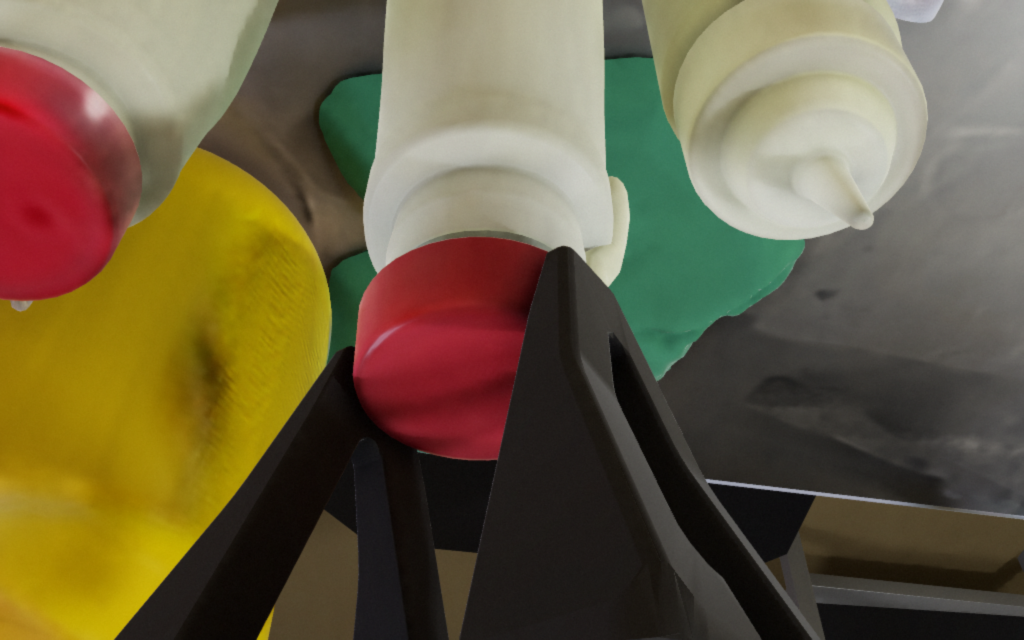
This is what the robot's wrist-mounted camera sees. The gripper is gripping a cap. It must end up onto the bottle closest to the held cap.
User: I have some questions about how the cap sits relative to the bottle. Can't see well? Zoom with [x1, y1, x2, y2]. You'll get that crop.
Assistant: [300, 170, 660, 530]
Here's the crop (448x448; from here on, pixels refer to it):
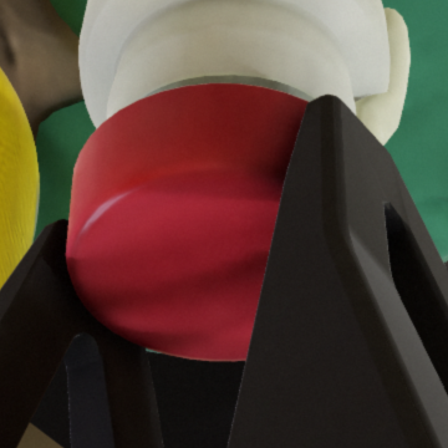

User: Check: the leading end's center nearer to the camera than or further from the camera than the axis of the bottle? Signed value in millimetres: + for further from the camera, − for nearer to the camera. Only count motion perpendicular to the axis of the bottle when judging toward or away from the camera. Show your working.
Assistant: Leading end at (223, 192), bottle at (234, 177)
Gap along the axis ≈ 4.6 mm
Pushed straight on, it lands at (225, 169)
Its miss has a component of 7.7 px nearer to the camera
Scale that way ≈ 5.92 px/mm
Offset = 7.7 / 5.92 = 1.3 mm
So: -1.3

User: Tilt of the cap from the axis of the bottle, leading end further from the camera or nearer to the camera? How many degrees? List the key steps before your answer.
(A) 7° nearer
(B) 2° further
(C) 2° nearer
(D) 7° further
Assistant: If it were straight, the cap would be seen about 41° from end-on
It's seen about 48° from end-on
Its tail end leans 48 - 41 = 7° further from the camera, so its leading end points nearer to the camera
So: A

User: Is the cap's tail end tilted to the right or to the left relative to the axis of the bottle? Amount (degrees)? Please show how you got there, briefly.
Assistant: Leading end at (223, 192)
10 mm back along its center line: (222, 252)
If it were straight, that would be at (221, 245)
The difference has a component of 2.1 px to the right
At about 8.23 px/mm, that's 2.1 / 8.23 = 0.3 mm
Its tail end leans asin(0.3 / 10) = 2° that way, so its leading end points to the left
So: right, 2°
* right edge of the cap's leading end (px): (373, 196)
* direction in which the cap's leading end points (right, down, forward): [-0.01, -0.74, 0.68]
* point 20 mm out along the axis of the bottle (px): (229, 285)
